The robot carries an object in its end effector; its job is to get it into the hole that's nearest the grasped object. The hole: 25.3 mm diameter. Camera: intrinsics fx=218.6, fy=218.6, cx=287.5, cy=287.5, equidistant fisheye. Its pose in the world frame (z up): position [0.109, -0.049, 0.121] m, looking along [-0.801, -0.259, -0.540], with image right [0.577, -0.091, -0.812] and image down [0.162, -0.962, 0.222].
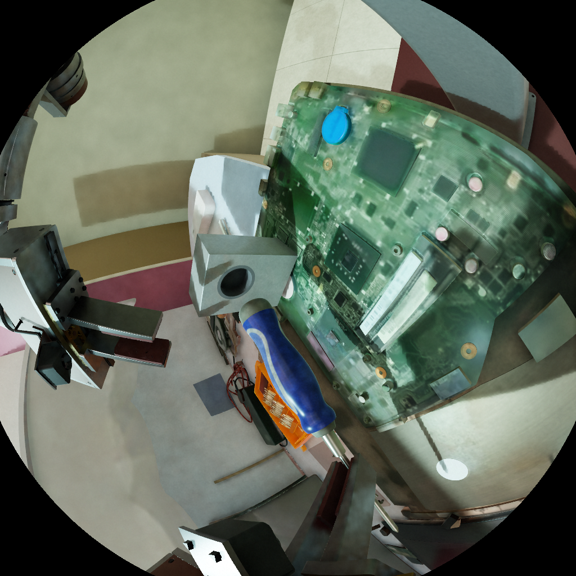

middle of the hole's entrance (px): [236, 282]
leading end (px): [250, 303]
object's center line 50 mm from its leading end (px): [288, 370]
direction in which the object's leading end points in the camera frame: [-0.50, -0.78, 0.39]
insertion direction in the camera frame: [-0.55, -0.59, 0.59]
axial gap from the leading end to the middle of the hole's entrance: 23.4 mm
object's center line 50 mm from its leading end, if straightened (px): [293, 361]
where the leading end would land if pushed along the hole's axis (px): [236, 283]

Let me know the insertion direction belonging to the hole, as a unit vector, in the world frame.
[-0.88, 0.47, 0.00]

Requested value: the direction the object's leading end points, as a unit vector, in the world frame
[-0.72, 0.69, 0.02]

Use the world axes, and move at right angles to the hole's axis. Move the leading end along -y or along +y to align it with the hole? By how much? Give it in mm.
+y, 0.1 mm

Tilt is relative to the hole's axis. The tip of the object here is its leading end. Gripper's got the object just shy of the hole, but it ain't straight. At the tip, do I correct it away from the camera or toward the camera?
Away

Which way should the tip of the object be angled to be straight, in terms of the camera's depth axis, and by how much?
Away from the camera, 14°

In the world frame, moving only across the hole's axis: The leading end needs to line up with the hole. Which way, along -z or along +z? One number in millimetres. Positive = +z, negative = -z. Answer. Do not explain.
0.0
